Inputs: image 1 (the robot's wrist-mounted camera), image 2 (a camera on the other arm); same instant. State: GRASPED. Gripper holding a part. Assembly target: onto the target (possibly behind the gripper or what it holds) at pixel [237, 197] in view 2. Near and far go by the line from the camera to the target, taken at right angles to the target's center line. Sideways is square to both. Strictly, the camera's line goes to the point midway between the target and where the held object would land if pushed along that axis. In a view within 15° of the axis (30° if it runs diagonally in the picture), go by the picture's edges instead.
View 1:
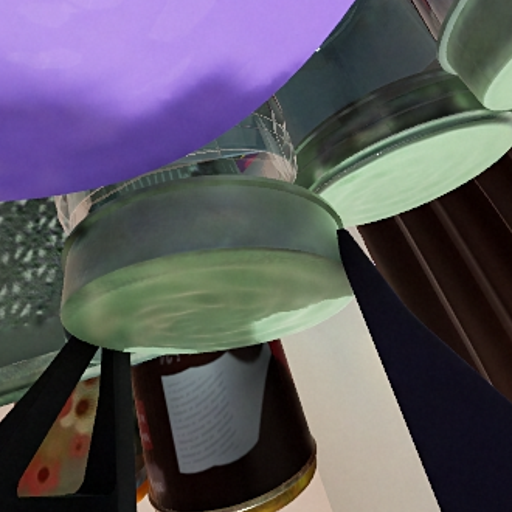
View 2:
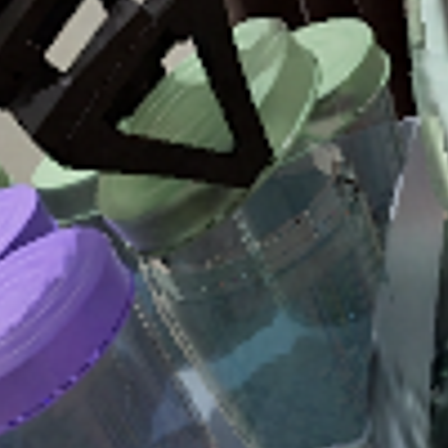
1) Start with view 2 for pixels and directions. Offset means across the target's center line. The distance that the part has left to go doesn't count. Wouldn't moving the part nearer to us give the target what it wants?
Yes
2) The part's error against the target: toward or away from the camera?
Away
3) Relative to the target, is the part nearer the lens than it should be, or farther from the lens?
Farther
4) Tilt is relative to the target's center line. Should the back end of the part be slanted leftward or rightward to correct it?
It should be slanted rightward.
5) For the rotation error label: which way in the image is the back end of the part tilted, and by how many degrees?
Left, 19°
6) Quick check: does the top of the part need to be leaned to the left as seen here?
No.
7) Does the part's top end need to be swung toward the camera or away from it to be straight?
The top end needs to be swung away from the camera.
